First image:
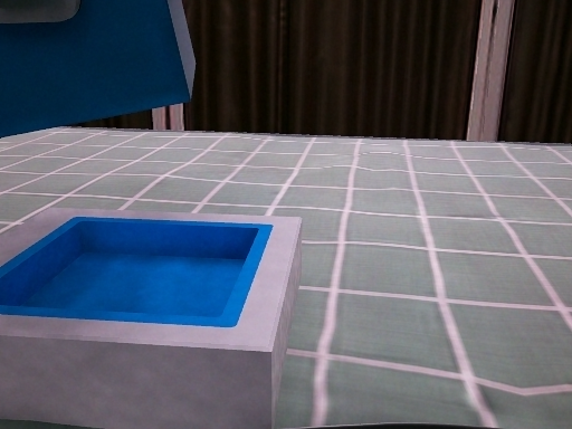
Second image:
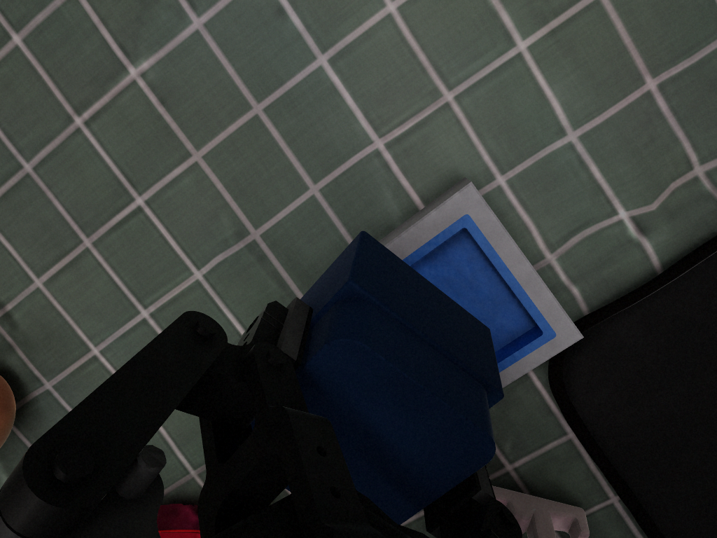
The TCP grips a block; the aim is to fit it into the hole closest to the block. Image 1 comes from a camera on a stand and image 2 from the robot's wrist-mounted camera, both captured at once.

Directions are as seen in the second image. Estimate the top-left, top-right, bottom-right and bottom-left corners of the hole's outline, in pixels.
(353, 306), (465, 226), (544, 333), (432, 405)
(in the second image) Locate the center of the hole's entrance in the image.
(448, 320)
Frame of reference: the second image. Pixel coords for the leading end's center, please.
(375, 333)
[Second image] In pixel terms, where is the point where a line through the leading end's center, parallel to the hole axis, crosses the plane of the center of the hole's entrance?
(379, 298)
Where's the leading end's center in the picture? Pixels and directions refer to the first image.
(97, 98)
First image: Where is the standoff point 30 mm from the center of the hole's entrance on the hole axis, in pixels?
(128, 160)
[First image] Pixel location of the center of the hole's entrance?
(136, 259)
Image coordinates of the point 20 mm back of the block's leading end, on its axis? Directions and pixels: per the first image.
(77, 34)
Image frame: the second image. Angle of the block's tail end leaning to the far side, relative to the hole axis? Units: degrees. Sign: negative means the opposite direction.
+12
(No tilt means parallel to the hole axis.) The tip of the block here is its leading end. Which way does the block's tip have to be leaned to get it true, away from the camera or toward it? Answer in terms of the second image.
Away
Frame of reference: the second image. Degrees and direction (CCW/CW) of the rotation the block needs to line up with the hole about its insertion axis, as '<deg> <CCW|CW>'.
12 CW
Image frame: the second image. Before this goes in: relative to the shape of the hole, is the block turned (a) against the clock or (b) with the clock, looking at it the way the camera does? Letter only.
a
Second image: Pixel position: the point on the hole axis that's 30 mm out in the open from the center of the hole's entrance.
(454, 345)
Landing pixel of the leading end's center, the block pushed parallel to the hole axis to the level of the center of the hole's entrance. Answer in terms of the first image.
(109, 226)
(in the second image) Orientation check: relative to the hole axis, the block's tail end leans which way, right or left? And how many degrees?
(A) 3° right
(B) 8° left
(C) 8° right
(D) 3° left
D
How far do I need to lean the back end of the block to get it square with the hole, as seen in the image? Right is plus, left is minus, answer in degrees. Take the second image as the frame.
3°
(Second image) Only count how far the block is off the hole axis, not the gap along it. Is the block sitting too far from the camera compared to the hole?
No
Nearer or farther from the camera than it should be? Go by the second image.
nearer
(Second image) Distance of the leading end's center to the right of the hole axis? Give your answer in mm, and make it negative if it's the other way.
-31.6
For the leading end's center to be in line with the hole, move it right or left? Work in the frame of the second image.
right
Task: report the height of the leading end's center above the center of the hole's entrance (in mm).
43.9 mm
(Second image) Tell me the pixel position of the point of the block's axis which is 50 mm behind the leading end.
(362, 425)
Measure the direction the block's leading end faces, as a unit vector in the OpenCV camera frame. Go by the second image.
[0.11, -0.46, 0.88]
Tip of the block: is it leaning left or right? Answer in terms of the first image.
Right.
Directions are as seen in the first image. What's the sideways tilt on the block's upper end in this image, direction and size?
Left, 12°
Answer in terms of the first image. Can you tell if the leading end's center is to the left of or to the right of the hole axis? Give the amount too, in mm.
left, 7.4 mm
